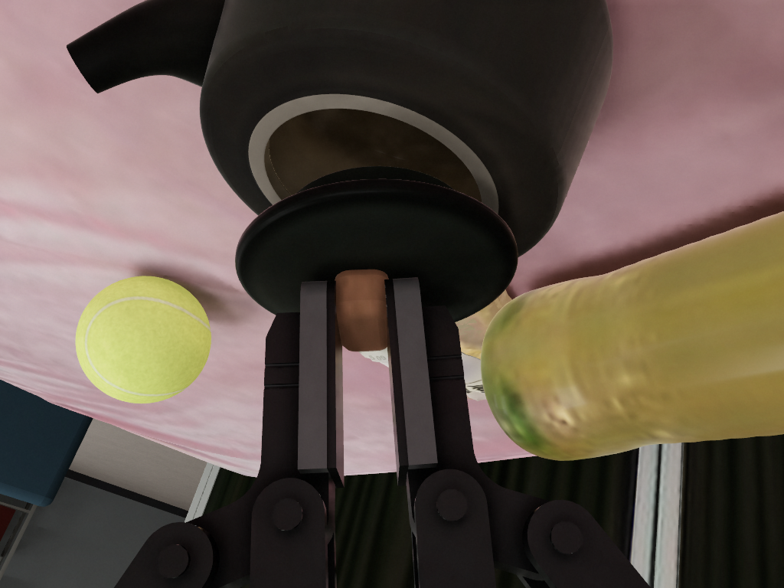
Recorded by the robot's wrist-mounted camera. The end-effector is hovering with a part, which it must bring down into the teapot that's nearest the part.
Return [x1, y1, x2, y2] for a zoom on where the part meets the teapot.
[110, 20, 540, 450]
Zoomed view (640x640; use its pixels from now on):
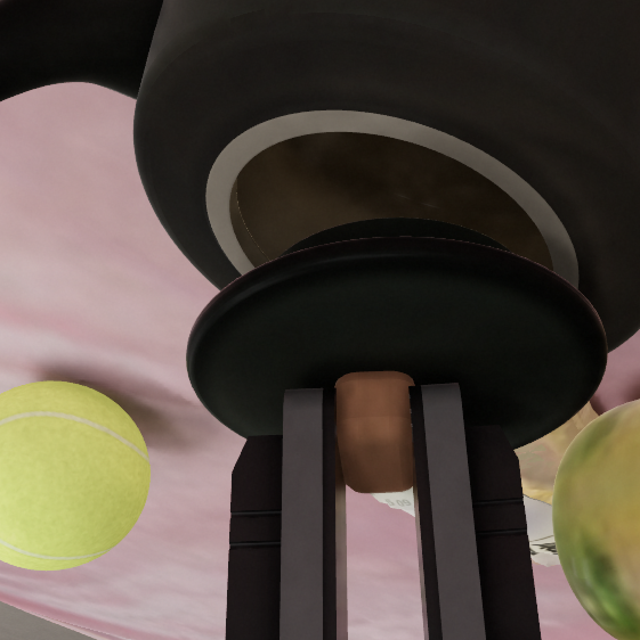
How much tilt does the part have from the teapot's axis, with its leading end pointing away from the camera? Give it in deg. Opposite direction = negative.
3
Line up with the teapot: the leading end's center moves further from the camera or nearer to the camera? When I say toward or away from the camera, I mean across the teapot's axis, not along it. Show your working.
Leading end at [396, 306], teapot at [388, 256]
Gap along the axis ≈ 7.0 mm
Pushed straight in, it lands at [407, 270]
Its miss has a component of 7.3 px further from the camera
Scale that way ≈ 3.82 px/mm
Offset = 7.3 / 3.82 = 1.9 mm
=> Nearer
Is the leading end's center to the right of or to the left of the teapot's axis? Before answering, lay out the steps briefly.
Leading end at [396, 306], teapot at [388, 256]
Gap along the axis ≈ 7.0 mm
Pushed straight in, it lands at [407, 270]
Its miss has a component of 22.4 px to the right
Scale that way ≈ 6.53 px/mm
Offset = 22.4 / 6.53 = 3.4 mm
=> Right
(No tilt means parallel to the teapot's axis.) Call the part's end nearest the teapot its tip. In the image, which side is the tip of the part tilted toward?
Left
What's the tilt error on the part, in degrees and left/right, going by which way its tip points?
15° left
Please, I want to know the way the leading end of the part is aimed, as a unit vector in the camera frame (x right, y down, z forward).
[-0.03, -0.87, 0.49]
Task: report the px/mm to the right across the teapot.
6.6
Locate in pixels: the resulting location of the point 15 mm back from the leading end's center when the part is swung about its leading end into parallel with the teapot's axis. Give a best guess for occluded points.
[370, 390]
